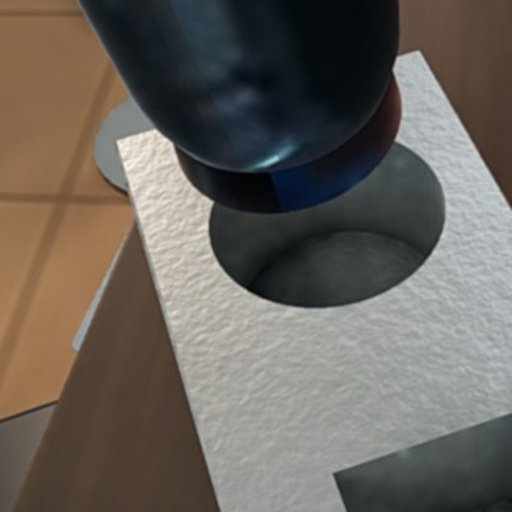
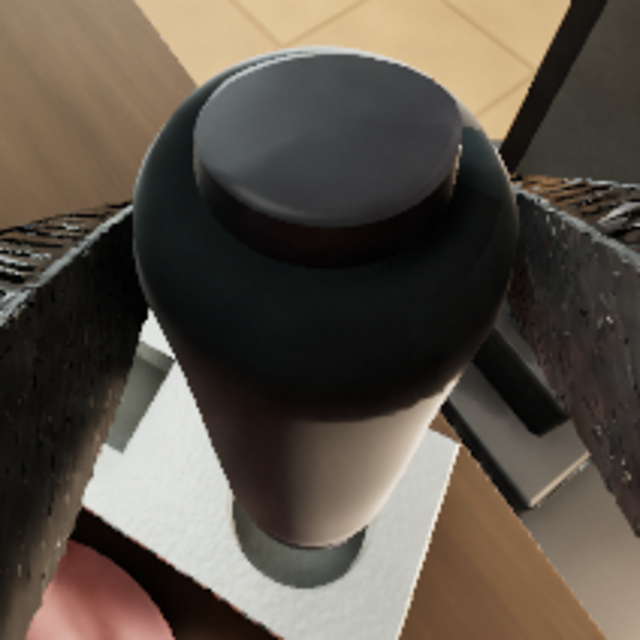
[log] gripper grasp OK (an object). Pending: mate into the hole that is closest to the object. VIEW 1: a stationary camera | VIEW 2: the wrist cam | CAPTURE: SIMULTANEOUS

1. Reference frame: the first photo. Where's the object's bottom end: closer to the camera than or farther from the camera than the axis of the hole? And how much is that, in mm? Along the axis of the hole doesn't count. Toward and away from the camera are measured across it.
Closer, 1.5 mm
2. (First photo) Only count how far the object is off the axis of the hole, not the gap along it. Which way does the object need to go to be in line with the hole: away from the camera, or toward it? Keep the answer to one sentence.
It needs to go away from the camera.
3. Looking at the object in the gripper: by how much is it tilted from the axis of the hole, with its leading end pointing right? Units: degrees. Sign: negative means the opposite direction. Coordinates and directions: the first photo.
+4.9
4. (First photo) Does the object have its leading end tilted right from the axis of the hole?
Yes
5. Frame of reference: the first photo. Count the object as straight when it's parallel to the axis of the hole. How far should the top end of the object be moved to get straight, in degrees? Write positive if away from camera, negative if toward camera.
+4.5°
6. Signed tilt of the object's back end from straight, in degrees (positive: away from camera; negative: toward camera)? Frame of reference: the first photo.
-4.5°
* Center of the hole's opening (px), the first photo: [326, 213]
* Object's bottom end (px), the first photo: [288, 124]
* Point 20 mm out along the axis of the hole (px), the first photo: [312, 130]
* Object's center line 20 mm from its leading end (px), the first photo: [258, 31]
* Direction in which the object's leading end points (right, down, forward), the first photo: [0.17, 0.47, 0.86]
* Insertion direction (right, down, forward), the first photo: [0.10, 0.56, 0.83]
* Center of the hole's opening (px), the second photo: [301, 494]
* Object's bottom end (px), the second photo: [307, 465]
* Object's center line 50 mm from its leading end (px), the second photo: [311, 393]
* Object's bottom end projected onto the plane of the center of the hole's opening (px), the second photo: [305, 479]
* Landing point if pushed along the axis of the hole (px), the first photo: [307, 223]
